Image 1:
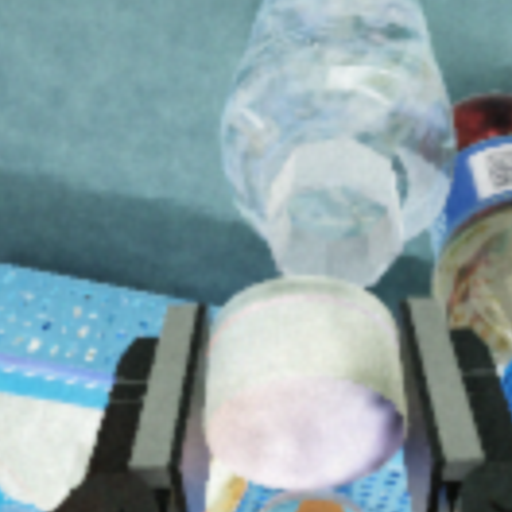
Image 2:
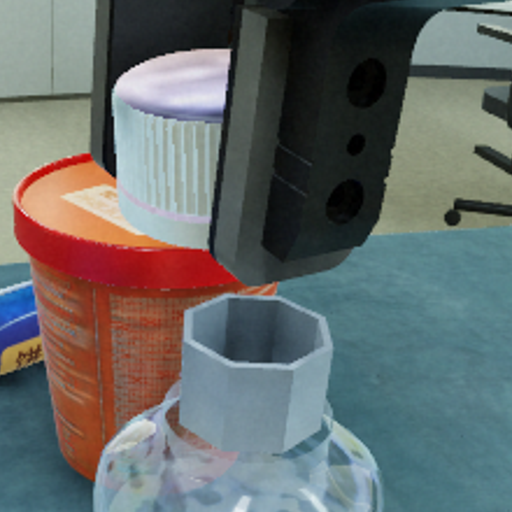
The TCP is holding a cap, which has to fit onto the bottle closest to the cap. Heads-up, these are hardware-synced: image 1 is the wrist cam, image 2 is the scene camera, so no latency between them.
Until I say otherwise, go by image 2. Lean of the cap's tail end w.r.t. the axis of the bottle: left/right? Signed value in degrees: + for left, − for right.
3.7

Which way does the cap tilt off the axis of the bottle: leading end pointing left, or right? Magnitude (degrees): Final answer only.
Right, 3.7 degrees

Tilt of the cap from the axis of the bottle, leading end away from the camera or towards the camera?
Away

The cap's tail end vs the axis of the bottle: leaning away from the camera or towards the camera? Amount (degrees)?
Towards, 8.0 degrees
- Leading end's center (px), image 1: (303, 341)
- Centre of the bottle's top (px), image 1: (334, 238)
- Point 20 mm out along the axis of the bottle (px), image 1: (331, 303)
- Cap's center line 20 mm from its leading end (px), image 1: (306, 440)
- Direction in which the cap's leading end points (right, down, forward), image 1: [-0.02, -0.70, 0.71]
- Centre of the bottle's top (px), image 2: (257, 328)
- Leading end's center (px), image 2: (220, 197)
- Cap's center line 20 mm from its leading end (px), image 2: (217, 80)
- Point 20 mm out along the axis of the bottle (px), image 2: (267, 220)
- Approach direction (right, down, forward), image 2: [-0.03, 0.88, 0.47]
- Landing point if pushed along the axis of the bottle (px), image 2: (211, 324)
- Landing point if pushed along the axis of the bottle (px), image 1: (309, 264)

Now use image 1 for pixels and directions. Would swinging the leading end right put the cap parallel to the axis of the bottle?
Yes

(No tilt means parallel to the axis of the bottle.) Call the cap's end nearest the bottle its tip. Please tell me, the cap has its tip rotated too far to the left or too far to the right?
Too far to the left.
